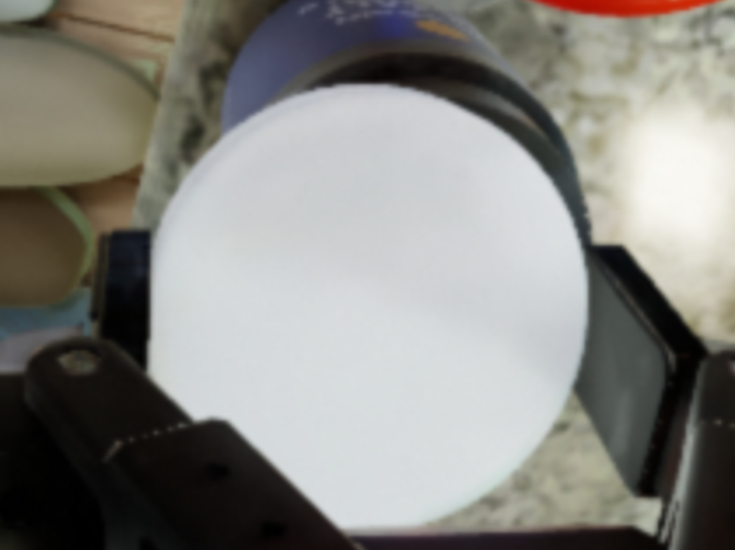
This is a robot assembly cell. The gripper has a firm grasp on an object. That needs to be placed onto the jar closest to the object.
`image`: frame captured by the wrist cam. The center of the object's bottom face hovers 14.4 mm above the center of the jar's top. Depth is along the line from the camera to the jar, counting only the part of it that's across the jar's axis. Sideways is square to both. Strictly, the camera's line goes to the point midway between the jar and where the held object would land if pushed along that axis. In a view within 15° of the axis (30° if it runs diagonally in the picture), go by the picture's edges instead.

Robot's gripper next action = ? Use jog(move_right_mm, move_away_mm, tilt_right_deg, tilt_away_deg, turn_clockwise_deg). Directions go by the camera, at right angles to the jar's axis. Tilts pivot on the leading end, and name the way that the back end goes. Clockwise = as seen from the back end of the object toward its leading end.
jog(11.3, 5.9, -6, 12, 0)
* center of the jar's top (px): (426, 270)
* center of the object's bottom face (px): (362, 305)
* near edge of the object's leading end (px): (278, 101)
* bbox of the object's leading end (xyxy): [144, 84, 566, 506]
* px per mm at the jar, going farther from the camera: 5.4
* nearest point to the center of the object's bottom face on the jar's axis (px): (443, 311)
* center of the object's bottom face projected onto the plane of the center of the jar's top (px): (350, 264)
